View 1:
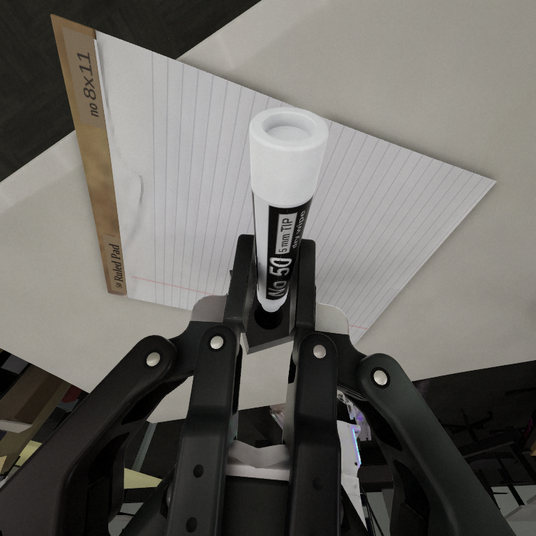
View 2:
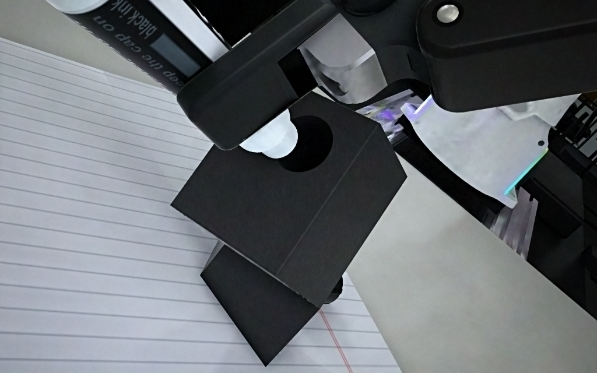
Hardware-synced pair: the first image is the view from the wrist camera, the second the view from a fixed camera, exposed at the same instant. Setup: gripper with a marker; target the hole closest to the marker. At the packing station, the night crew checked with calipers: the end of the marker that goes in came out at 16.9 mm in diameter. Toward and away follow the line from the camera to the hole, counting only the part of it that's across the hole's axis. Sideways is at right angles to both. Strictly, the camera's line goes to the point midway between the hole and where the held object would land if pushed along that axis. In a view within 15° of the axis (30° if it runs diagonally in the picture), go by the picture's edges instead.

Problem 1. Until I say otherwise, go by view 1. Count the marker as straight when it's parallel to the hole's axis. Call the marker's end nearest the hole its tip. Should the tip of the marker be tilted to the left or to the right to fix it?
The tip should be tilted to the left.

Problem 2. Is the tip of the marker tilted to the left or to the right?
The tip is tilted to the right.

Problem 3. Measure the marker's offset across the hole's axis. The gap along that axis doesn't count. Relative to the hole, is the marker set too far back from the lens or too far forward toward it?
Too far back from the lens, 5 mm.

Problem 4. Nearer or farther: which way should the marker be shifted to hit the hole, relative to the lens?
Nearer

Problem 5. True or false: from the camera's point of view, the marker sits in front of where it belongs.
False

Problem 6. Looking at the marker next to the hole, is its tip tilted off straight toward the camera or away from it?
Its tip is tilted off toward the camera.

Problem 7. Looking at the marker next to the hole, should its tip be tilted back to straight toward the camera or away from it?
Its tip should be tilted back away from the camera.

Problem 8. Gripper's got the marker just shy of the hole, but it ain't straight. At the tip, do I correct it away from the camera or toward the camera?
Away
